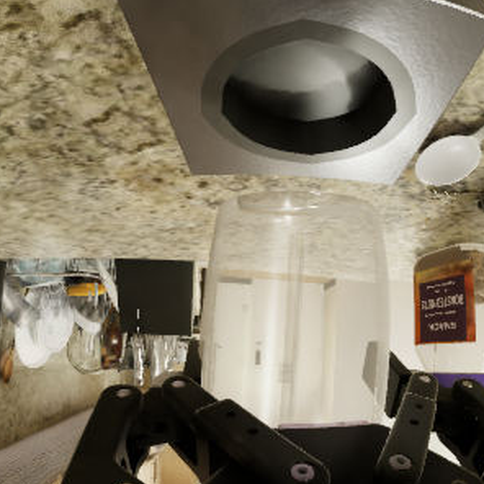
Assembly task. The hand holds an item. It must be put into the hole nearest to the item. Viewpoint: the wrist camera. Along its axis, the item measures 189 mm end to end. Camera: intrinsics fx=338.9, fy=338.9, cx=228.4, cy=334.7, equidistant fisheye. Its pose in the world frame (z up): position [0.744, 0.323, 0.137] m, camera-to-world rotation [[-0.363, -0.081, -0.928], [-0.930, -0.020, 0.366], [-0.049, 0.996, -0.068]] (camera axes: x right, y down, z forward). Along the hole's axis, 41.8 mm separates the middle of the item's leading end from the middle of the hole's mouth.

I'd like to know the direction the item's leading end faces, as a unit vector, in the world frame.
[0.32, -0.08, -0.94]

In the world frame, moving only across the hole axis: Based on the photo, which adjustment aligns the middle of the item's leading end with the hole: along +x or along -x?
+x

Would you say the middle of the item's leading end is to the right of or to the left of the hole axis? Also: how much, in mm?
Left, 6.6 mm

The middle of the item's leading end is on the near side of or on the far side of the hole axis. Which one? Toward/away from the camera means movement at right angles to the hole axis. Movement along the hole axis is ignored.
Far side

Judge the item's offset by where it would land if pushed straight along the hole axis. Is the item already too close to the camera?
No

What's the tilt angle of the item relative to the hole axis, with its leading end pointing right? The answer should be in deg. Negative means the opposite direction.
2

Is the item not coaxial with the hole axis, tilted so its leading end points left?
No

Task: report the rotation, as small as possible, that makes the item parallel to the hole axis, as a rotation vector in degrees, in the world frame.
[5, 19, 0]

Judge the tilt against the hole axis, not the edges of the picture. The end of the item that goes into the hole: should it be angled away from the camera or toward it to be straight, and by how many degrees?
Away from the camera, 19°

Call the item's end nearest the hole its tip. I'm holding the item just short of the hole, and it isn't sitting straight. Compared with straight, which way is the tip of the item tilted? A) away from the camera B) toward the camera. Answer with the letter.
B

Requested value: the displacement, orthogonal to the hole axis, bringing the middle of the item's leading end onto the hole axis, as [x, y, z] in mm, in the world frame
[11.4, -8.3, 0.0]
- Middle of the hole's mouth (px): (309, 107)
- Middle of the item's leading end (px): (298, 200)
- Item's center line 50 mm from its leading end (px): (295, 316)
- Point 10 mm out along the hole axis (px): (310, 123)
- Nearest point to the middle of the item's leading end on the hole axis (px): (314, 185)
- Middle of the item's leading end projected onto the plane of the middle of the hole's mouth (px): (296, 124)
